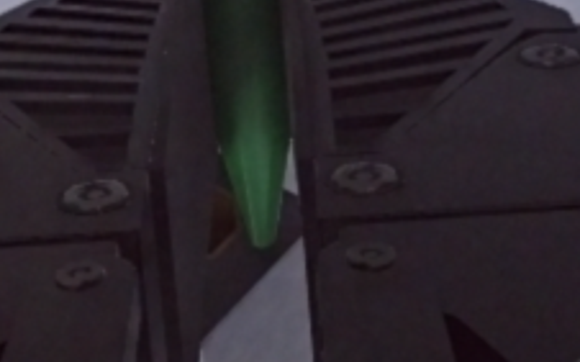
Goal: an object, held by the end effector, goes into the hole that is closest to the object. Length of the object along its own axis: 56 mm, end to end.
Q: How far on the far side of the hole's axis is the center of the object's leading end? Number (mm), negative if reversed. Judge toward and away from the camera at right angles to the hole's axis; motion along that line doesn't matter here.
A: -6.0
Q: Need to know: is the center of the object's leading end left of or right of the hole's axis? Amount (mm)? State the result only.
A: Right, 9.3 mm
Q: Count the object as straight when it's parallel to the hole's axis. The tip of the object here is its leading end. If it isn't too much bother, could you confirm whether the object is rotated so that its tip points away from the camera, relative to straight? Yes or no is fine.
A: No
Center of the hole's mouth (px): (187,219)
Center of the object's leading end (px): (263,242)
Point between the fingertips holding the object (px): (246,48)
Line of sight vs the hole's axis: 44 deg
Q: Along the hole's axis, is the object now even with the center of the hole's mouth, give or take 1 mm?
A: Yes
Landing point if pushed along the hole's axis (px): (263,247)
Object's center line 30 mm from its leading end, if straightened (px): (248,55)
